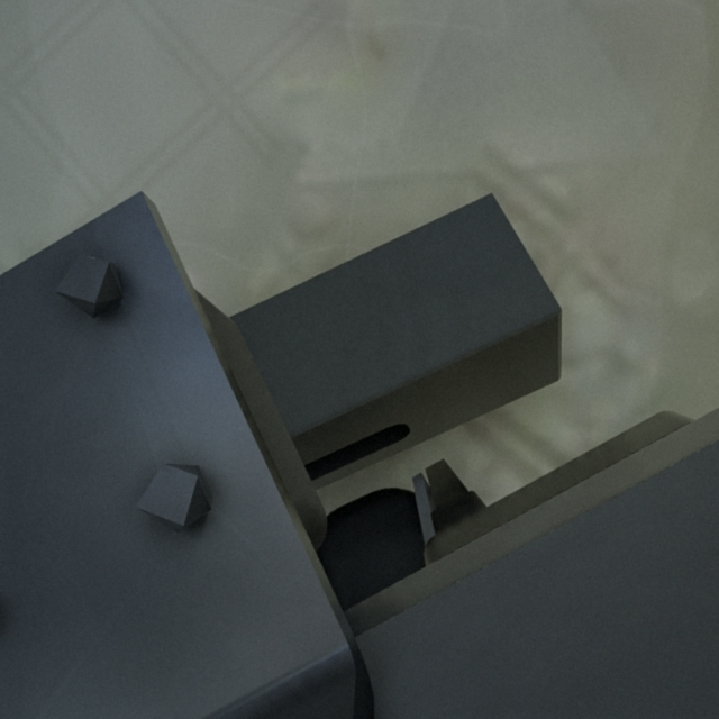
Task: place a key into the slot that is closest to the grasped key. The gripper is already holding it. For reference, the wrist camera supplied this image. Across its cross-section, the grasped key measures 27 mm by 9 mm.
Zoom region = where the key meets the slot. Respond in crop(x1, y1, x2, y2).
crop(270, 410, 510, 650)
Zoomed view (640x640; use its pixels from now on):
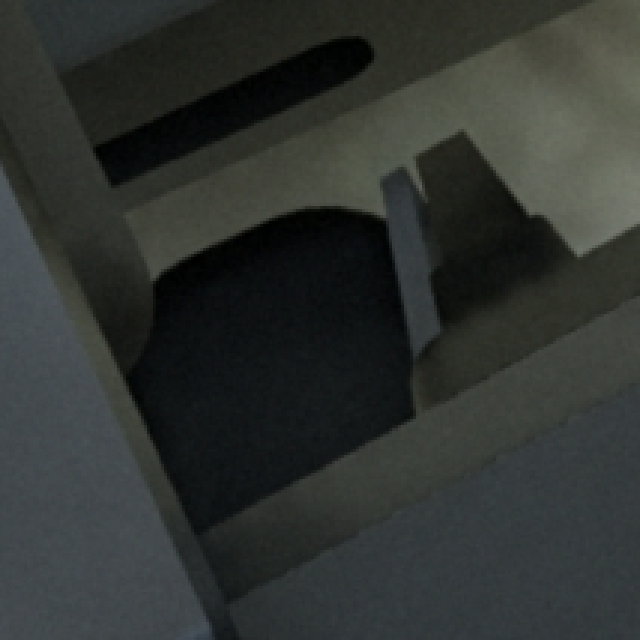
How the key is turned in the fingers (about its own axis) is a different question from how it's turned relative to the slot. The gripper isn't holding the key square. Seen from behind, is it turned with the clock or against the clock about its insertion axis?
It's turned with the clock.
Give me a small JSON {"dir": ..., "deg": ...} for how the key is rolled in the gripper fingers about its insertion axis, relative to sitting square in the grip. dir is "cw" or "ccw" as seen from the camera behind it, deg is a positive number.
{"dir": "cw", "deg": 5}
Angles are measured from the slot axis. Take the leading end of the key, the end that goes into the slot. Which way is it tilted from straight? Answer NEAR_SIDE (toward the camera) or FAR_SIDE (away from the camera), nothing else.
FAR_SIDE
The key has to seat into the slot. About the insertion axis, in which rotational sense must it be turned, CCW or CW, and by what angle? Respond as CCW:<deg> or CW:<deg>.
CCW:3
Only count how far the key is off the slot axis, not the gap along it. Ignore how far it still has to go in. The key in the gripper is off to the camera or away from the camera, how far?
Away from the camera, 7.6 mm.
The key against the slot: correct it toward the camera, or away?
toward the camera
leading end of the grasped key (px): x=237, y=242
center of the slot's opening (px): x=201, y=123
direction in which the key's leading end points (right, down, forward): [-0.35, -0.78, 0.52]
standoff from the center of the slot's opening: 7.2 mm
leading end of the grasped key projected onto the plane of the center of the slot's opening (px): x=205, y=158
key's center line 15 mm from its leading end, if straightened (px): x=309, y=429
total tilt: 5°
